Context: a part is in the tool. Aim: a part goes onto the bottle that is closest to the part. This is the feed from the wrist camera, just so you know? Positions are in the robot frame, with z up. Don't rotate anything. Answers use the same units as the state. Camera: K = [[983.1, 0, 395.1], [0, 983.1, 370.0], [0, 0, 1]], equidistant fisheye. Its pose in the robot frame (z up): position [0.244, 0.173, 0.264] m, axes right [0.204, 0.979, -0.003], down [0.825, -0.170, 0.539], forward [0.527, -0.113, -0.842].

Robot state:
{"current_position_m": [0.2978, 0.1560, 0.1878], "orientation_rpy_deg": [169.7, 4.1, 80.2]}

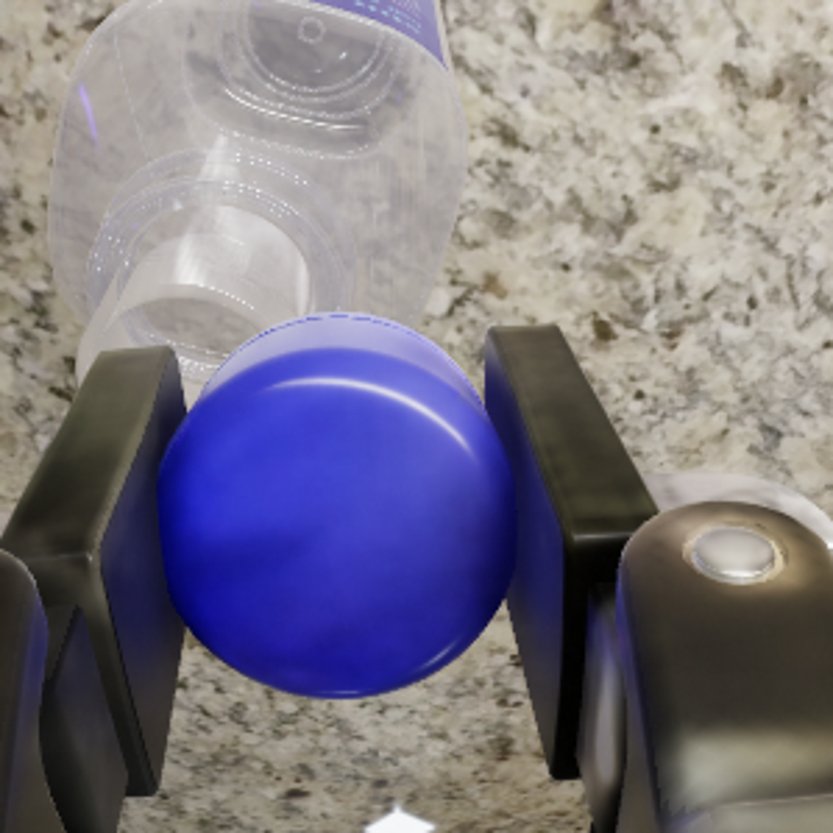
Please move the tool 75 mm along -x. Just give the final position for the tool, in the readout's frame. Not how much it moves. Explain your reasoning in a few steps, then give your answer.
Now at [0.2978, 0.1560, 0.1878]
Move by [-0.0750, 0.0000, 0.0000]
x: 0.2978 - 0.0750 = 0.2228
y: 0.1560 + 0.0000 = 0.1560
z: 0.1878 + 0.0000 = 0.1878
So: [0.2228, 0.1560, 0.1878]
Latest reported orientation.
[169.7, 4.1, 80.2]
